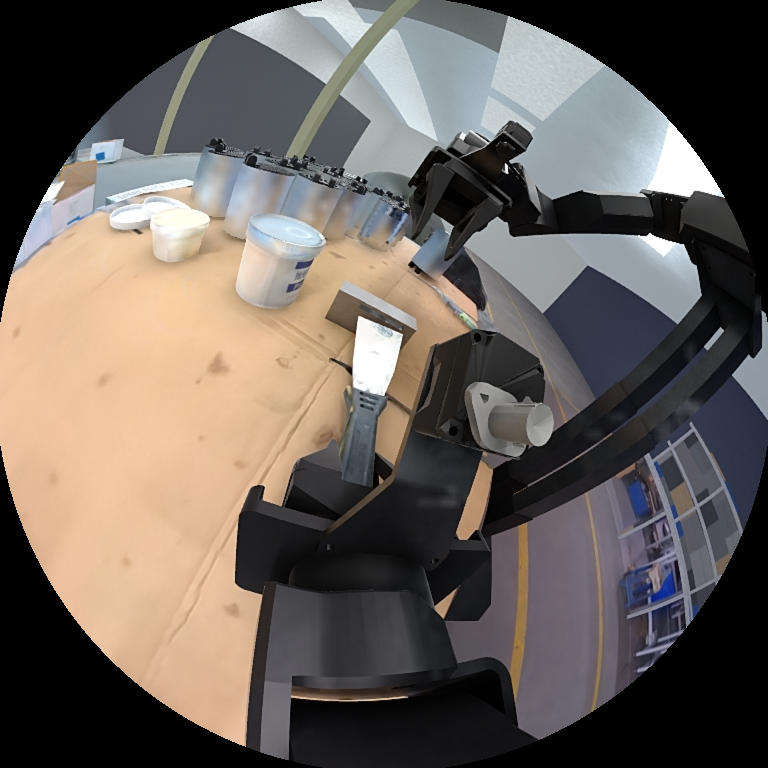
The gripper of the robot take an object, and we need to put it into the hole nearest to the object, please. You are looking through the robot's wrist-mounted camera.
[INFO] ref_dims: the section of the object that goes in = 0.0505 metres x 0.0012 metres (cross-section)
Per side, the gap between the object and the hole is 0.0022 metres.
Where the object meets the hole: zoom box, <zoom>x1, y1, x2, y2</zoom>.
<zoom>290, 220, 540, 470</zoom>
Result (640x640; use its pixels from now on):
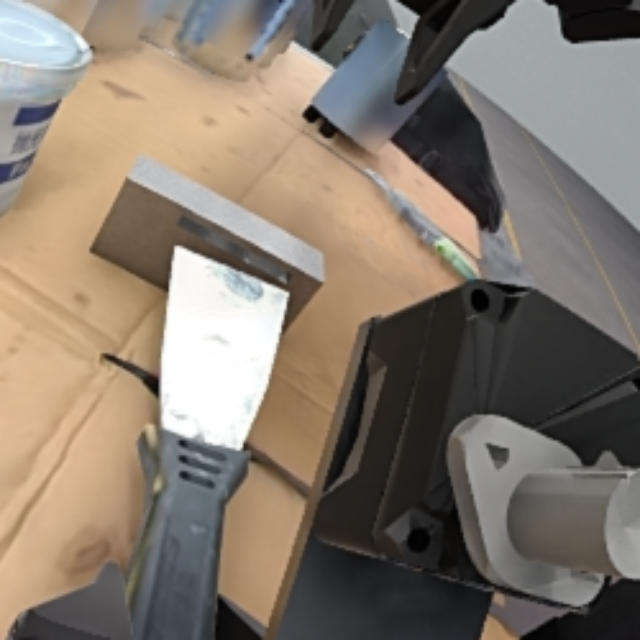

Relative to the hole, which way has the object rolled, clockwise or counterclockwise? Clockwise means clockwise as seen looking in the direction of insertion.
Counterclockwise

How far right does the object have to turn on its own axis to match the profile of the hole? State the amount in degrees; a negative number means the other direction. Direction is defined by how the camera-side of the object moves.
5.9

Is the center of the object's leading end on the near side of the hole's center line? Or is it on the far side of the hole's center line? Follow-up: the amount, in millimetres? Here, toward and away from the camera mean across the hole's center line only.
Near side, 1 mm

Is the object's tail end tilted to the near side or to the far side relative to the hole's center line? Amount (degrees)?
Far side, 5.2°

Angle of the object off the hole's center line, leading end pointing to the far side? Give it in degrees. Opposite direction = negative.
-5.2
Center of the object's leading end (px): [232, 269]
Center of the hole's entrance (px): [235, 249]
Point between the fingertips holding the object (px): [158, 597]
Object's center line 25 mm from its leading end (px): [225, 307]
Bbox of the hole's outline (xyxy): [175, 214, 292, 283]
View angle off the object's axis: 36.0°
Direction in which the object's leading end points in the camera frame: [0.11, -0.74, 0.67]
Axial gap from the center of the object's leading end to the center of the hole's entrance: 18 mm
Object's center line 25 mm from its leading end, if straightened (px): [226, 302]
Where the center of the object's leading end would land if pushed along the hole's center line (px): [236, 248]
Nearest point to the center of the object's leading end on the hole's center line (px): [231, 270]
